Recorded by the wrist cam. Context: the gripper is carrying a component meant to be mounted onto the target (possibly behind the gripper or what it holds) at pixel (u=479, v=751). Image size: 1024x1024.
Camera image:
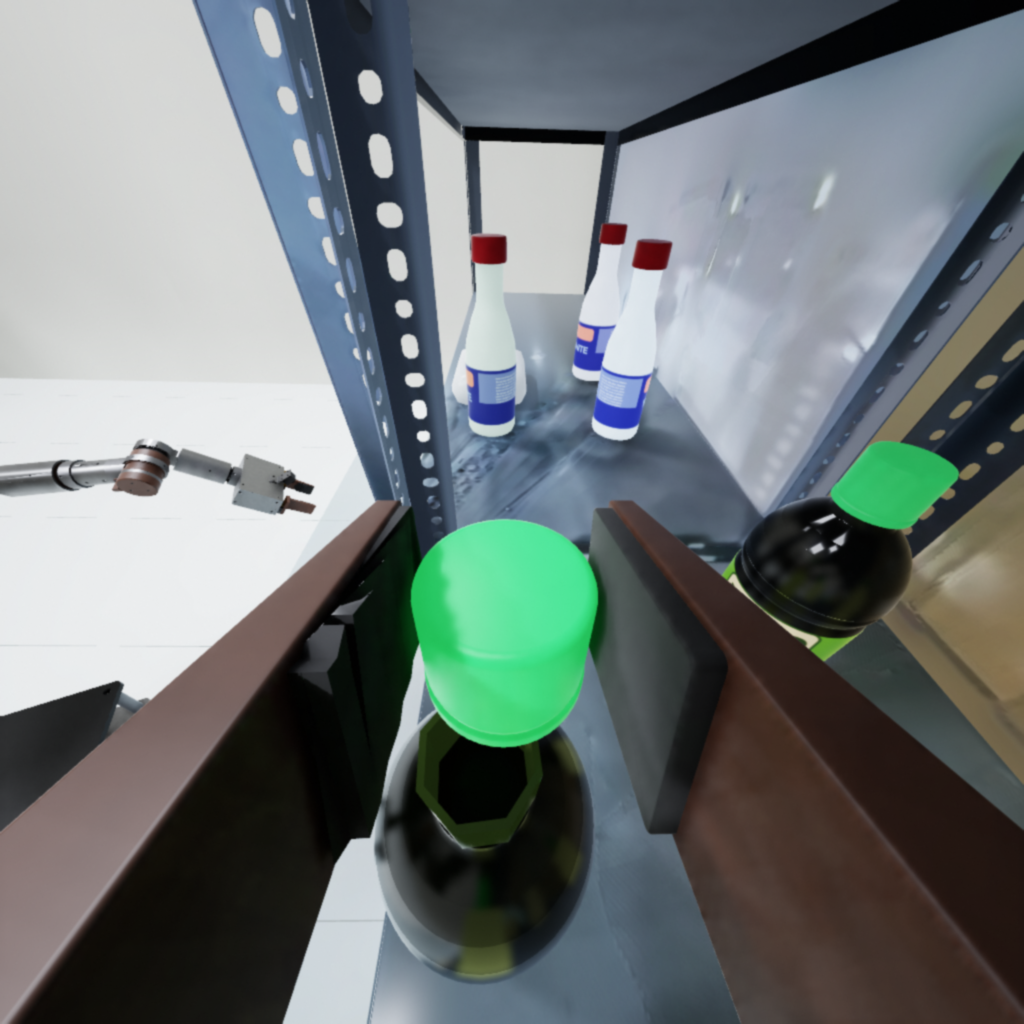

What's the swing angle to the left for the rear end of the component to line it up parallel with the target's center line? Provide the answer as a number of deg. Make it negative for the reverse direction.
0
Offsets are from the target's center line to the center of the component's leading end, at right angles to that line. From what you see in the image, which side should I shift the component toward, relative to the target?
The left
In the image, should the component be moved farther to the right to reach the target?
No
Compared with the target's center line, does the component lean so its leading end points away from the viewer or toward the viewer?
toward
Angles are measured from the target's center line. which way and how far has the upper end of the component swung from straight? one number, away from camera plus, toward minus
+3°
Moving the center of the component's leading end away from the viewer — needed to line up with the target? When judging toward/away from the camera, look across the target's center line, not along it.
no
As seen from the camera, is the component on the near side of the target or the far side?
far
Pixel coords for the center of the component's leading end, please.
(504, 660)
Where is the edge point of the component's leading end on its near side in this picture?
(510, 747)
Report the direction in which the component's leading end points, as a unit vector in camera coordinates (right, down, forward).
[-0.01, 0.78, 0.63]
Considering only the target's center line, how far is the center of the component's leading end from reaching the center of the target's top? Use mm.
Unclear when looking along the axis: probably 9 to 20 mm. A look from the side would help.
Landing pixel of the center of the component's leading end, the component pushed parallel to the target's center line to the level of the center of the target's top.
(504, 684)
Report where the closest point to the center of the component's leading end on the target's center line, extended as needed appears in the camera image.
(476, 731)
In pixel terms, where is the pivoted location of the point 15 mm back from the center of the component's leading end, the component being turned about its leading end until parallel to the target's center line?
(505, 619)
